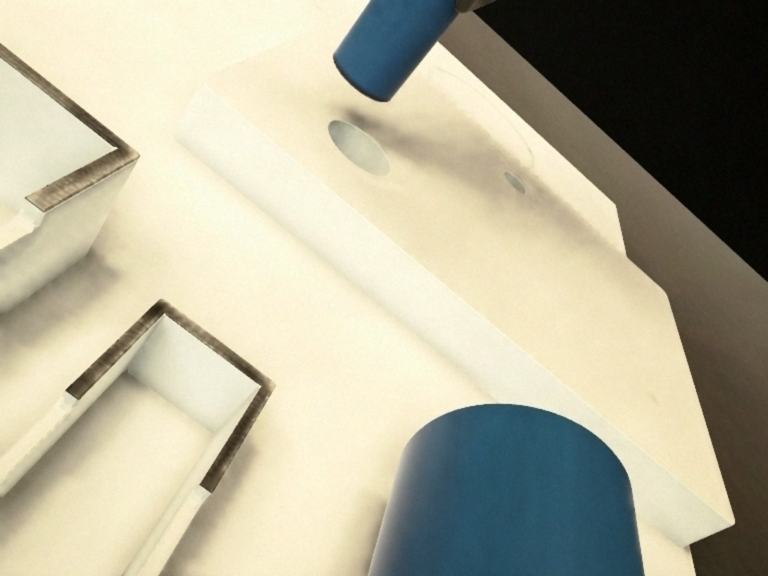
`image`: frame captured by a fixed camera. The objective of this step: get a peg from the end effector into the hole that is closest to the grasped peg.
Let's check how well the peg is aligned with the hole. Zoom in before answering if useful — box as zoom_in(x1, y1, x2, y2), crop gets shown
zoom_in(170, 0, 470, 300)
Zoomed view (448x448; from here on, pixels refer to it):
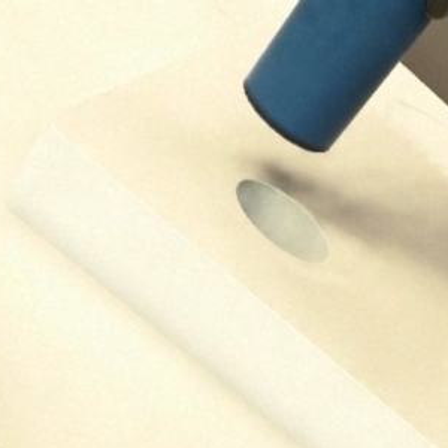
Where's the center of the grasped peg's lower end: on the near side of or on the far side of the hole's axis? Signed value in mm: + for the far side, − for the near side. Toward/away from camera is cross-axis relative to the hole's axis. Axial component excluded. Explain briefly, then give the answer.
Bottom at (285, 116), hole at (284, 219)
Gap along the axis ≈ 11.0 mm
Pushed straight in, it lands at (244, 172)
Its miss has a component of 11.1 px to the far side
Scale that way ≈ 2.62 px/mm
Offset = 11.1 / 2.62 = 4.2 mm
=> +4.2
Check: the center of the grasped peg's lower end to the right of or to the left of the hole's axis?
left
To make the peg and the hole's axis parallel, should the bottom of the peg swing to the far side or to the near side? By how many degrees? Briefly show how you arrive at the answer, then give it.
If it were straight, the peg would be seen about 71° from end-on
It's seen about 70° from end-on
Its top leans 71 - 70 = 1° to the near side, so its bottom points to the far side
=> near side, 1 degree
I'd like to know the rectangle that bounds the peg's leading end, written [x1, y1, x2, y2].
[241, 78, 328, 155]
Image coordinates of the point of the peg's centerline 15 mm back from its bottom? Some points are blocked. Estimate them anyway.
(348, 33)
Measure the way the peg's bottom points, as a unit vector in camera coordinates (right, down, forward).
[-0.60, 0.59, 0.54]
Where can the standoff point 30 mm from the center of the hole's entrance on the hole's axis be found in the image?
(413, 59)
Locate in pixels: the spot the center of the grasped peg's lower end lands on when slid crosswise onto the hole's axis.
(328, 165)
